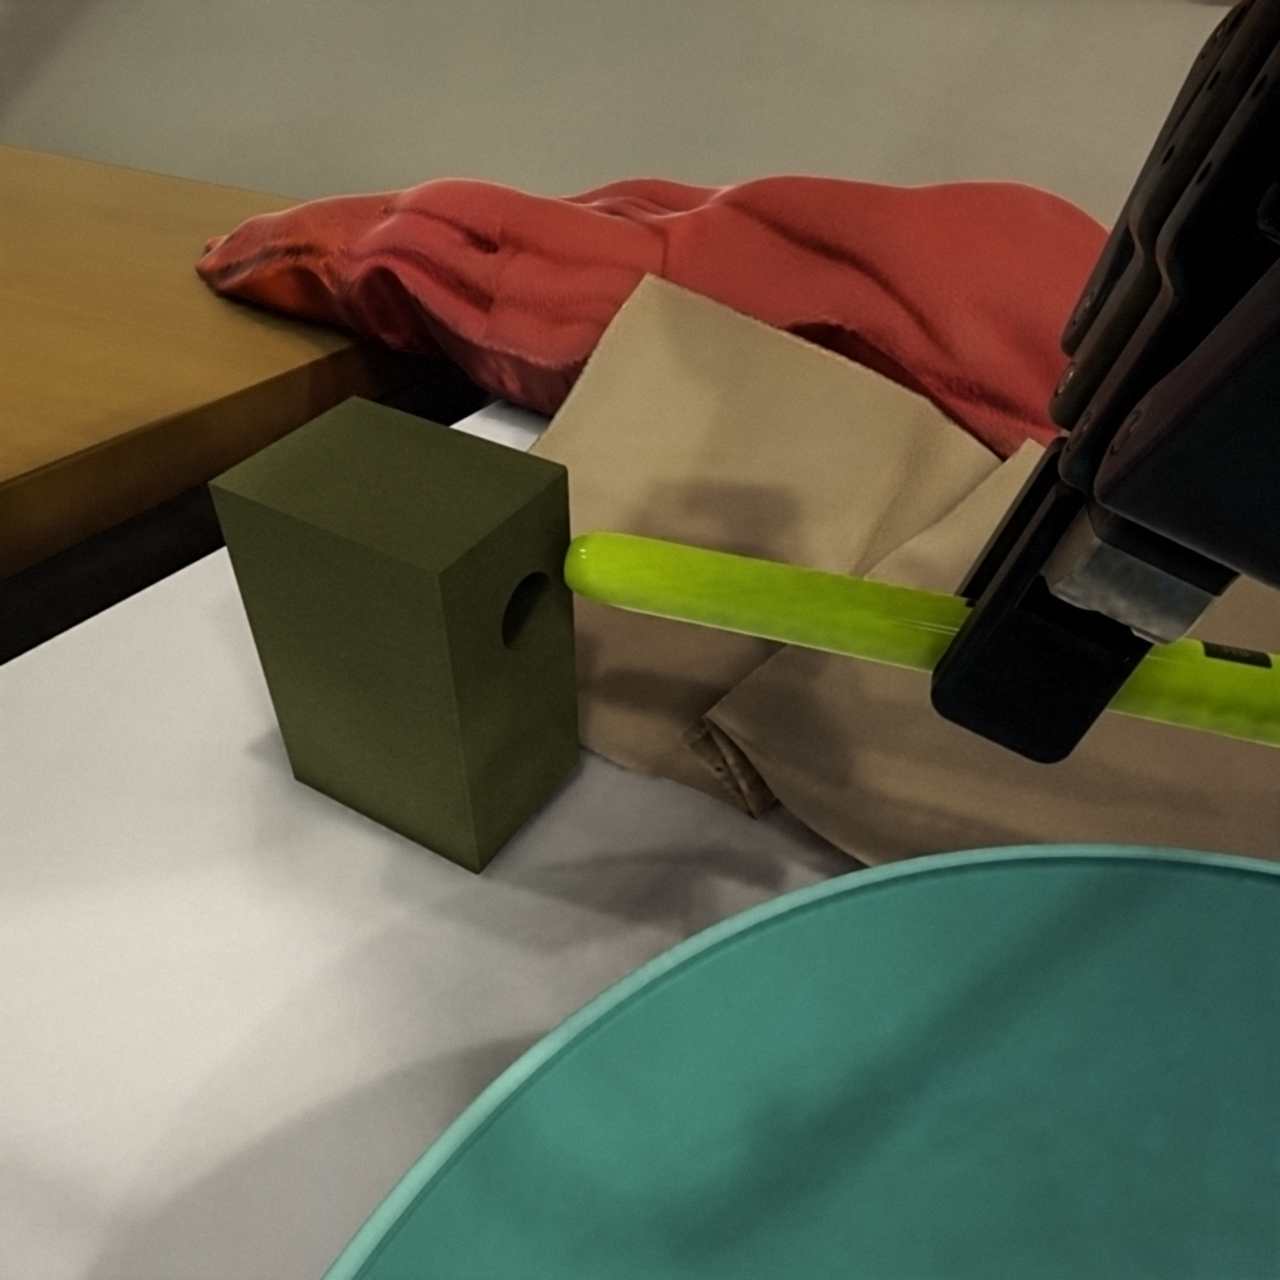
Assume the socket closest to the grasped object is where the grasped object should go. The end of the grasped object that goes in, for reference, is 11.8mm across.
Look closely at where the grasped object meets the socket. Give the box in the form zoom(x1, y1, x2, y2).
zoom(440, 400, 830, 790)
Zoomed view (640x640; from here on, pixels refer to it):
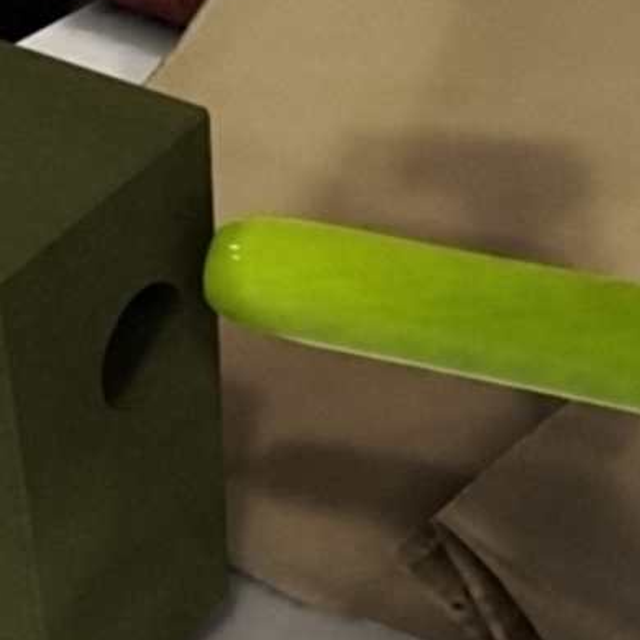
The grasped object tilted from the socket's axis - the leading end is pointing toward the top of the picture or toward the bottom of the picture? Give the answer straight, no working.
Down
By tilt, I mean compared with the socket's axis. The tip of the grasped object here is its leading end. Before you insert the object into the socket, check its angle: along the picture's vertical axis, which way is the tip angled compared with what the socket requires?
Down
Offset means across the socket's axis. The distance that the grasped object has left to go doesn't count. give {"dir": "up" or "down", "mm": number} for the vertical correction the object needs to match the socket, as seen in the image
{"dir": "down", "mm": 10.3}
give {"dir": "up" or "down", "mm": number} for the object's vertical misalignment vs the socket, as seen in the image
{"dir": "up", "mm": 10.3}
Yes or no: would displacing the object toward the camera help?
Yes
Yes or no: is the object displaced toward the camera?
No
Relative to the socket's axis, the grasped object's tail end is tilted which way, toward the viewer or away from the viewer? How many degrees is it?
Away, 11°
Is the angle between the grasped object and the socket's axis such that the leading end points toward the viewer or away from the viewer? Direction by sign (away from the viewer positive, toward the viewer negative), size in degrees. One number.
-11
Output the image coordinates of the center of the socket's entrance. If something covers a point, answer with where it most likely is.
(143, 348)
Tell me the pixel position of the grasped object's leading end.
(214, 263)
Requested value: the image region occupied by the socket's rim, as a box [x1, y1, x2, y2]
[101, 281, 183, 414]
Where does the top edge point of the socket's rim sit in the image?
(168, 282)
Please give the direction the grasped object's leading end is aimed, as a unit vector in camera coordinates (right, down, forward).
[-0.96, -0.20, 0.20]
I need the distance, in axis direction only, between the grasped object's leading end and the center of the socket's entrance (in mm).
3.6 mm
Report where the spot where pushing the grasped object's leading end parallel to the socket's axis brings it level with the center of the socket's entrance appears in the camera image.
(184, 252)
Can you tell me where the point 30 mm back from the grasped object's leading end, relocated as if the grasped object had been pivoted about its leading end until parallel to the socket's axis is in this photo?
(486, 364)
